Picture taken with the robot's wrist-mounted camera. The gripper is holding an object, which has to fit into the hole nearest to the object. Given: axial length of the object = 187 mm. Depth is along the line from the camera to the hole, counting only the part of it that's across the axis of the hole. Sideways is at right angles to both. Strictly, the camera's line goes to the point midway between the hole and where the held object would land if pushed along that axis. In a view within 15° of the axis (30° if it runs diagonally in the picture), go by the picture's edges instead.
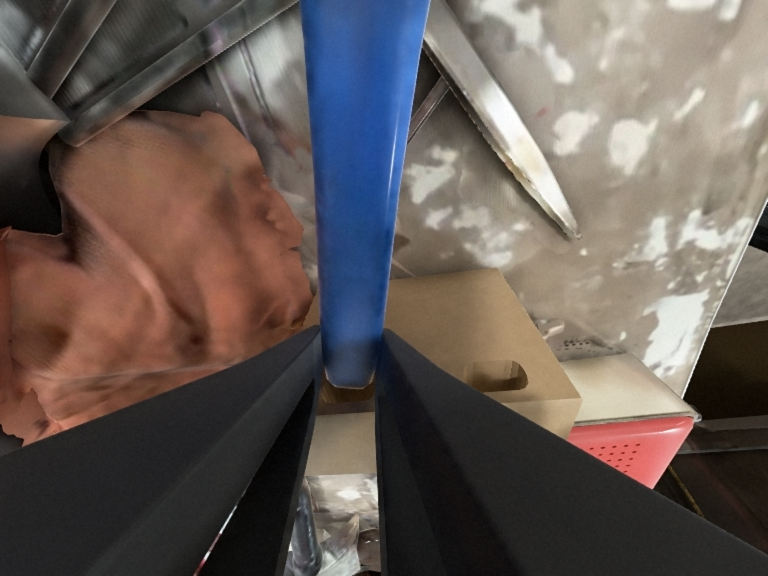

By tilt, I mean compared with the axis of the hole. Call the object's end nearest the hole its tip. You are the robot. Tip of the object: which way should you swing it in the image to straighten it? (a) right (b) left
a
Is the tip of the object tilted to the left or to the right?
The tip is tilted to the left.
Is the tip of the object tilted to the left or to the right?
The tip is tilted to the left.
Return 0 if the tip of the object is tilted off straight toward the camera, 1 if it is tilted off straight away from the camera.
1
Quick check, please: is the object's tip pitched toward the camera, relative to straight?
No
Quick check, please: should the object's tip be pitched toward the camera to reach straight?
Yes
